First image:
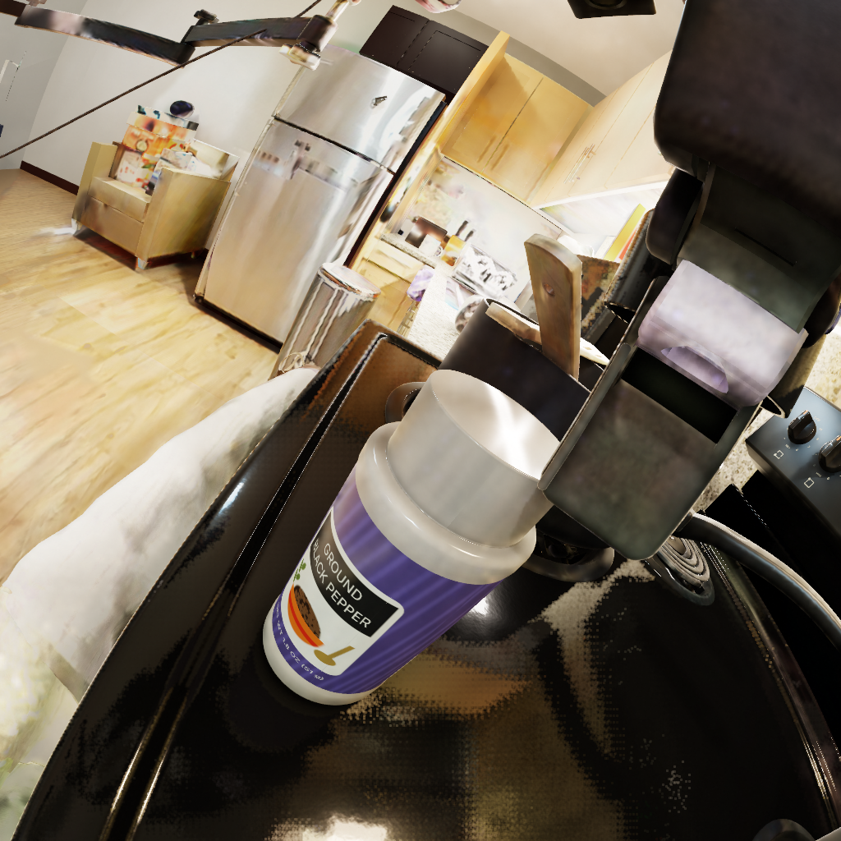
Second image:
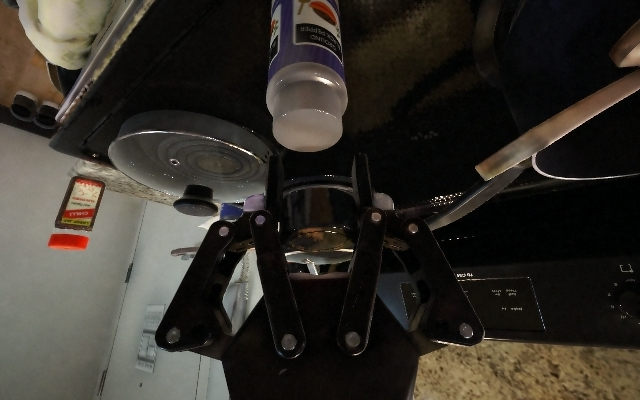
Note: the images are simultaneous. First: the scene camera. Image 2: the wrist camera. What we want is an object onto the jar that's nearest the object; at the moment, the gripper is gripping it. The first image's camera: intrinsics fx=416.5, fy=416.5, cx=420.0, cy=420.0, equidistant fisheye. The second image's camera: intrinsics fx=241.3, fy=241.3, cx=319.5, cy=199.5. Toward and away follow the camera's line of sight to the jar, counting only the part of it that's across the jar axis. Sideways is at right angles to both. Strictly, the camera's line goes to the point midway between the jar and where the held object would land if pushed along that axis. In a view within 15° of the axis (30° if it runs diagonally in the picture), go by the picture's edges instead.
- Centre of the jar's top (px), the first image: [506, 422]
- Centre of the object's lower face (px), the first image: [695, 358]
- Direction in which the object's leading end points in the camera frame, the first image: [-0.41, 0.84, 0.35]
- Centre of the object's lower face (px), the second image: [318, 206]
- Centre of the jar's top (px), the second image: [307, 133]
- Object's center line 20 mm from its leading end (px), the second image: [319, 239]
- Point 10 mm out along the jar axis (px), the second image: [308, 149]
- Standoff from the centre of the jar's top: 35.4 mm
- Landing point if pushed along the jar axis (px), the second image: [316, 155]
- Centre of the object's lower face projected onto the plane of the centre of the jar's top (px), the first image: [590, 488]
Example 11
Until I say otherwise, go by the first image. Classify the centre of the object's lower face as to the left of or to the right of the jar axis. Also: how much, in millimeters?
Right, 23.4 mm
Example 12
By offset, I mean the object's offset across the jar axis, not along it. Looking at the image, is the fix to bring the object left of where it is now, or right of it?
The fix is to bring it left.
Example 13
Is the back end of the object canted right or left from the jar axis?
Left
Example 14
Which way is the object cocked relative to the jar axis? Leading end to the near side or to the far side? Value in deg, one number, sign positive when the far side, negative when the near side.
-1
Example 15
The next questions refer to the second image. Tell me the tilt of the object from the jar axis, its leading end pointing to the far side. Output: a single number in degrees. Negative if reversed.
+8
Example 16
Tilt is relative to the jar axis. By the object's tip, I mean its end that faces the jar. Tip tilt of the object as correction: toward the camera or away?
As correction, the tip should be tilted 8° toward the camera.
